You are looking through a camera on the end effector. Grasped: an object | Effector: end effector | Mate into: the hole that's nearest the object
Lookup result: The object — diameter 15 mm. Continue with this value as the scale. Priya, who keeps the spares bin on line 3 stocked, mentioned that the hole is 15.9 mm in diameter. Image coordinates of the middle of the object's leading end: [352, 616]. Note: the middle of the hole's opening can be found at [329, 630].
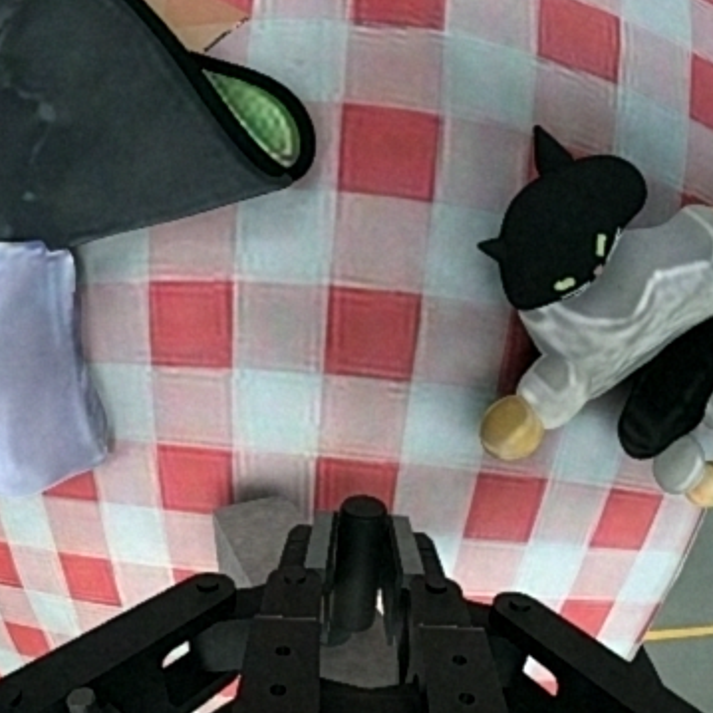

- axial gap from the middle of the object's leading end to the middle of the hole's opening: 11 mm
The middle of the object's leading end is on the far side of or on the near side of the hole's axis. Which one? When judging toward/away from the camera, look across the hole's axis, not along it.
near side
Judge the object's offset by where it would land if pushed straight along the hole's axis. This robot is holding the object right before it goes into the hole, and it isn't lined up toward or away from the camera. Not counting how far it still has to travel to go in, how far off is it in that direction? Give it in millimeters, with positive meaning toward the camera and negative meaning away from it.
+4 mm
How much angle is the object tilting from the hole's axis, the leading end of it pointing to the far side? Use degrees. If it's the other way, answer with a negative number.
-1.1
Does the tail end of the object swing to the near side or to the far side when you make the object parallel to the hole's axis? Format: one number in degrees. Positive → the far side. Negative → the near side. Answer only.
-1.1
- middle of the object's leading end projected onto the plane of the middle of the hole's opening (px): [350, 639]
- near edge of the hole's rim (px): [327, 646]
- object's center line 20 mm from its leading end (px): [357, 569]
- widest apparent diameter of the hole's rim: 45 px
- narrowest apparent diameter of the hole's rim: 32 px
